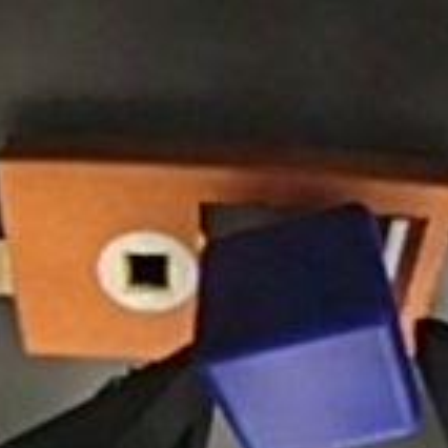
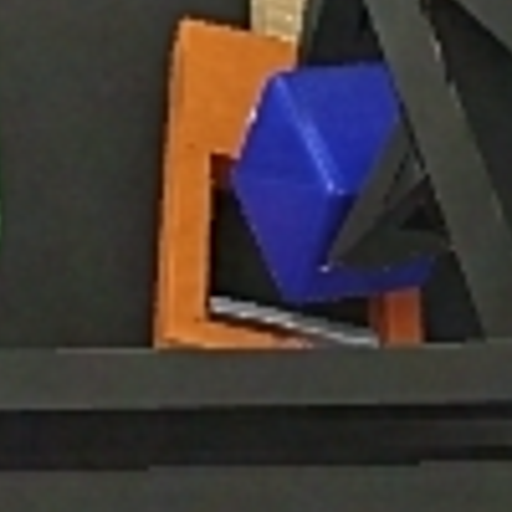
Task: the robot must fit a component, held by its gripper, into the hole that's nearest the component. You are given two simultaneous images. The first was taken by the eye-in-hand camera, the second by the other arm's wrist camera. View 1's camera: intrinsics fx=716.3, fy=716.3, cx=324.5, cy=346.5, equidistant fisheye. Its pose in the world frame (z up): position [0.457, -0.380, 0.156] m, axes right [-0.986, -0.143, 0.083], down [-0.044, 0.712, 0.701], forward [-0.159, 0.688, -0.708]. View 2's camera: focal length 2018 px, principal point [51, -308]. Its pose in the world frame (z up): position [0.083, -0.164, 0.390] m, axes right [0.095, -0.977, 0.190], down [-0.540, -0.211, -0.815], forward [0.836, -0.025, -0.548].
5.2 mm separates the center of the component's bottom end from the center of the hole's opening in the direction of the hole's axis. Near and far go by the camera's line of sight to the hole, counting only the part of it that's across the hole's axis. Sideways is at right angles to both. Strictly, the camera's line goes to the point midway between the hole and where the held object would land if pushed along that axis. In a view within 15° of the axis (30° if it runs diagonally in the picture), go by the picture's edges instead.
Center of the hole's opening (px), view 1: [304, 281]
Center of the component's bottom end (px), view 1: [302, 276]
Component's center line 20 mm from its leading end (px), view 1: [308, 332]
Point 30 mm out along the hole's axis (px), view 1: [312, 365]
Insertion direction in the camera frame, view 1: [-0.08, -0.70, 0.71]
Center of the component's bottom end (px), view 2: [323, 235]
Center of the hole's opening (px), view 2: [296, 250]
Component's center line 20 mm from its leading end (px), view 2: [346, 181]
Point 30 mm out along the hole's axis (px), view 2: [328, 167]
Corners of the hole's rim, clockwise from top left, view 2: [211, 150], [379, 185], [388, 358], [205, 320]
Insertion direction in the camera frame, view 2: [-0.19, 0.81, 0.55]
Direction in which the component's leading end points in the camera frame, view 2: [-0.21, 0.81, 0.55]
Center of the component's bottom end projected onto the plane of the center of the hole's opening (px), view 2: [318, 249]
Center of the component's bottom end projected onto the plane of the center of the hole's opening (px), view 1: [301, 263]
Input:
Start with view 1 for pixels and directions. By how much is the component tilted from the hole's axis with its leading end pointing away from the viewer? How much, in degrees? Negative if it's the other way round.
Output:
0.9
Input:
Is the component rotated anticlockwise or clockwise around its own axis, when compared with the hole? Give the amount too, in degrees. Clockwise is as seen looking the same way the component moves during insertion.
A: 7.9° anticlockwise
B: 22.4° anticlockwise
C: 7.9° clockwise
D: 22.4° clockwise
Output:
B
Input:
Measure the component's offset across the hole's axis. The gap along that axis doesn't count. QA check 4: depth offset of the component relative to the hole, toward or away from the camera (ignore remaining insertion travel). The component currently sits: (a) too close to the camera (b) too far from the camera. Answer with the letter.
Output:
a
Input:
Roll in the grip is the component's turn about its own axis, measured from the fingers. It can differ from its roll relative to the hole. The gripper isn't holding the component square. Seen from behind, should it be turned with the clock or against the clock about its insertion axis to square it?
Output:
It should be turned with the clock.
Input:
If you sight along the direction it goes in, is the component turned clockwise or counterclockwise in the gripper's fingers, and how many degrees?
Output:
Counterclockwise, 10.9 degrees
